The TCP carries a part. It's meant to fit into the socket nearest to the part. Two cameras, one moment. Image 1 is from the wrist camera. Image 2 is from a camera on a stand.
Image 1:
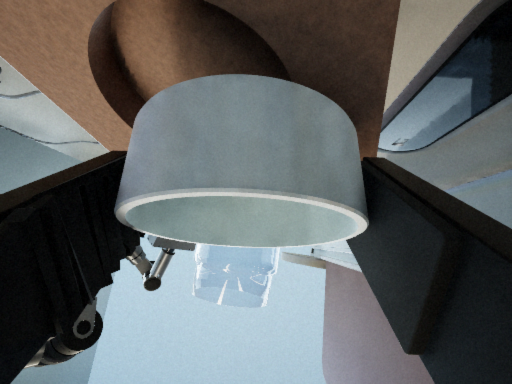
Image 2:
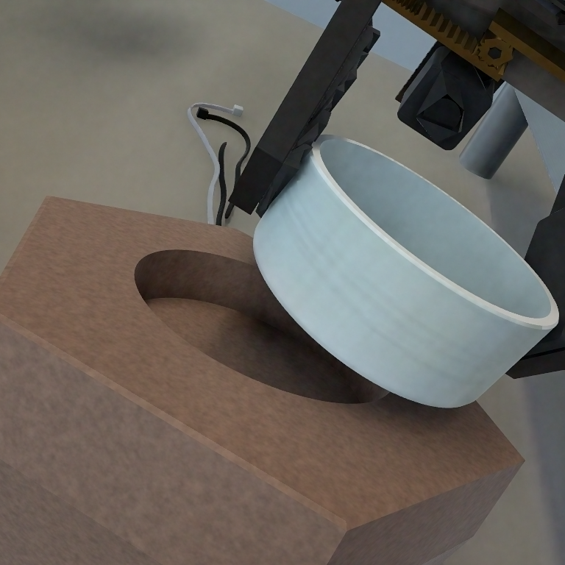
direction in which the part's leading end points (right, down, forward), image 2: [-0.51, 0.74, 0.44]
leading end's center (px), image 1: (246, 149)
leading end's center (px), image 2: (367, 304)
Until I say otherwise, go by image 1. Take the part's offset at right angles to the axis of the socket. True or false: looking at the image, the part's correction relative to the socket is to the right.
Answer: False
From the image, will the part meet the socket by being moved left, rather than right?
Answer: Yes
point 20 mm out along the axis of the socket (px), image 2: (301, 248)
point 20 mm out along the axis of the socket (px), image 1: (178, 150)
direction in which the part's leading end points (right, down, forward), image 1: [0.03, -0.94, 0.34]
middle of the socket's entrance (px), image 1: (196, 107)
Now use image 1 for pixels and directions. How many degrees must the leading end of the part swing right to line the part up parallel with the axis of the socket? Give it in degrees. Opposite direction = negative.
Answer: 11
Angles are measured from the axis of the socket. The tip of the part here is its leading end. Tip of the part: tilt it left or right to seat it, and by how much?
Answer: Right by 11°
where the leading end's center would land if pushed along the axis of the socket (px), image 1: (254, 118)
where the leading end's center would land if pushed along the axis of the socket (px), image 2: (342, 351)
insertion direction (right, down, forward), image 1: [0.17, -0.86, 0.48]
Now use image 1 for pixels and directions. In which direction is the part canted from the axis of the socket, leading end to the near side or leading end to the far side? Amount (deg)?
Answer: 6 degrees to the near side
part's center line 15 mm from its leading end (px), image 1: (244, 192)
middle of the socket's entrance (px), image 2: (269, 316)
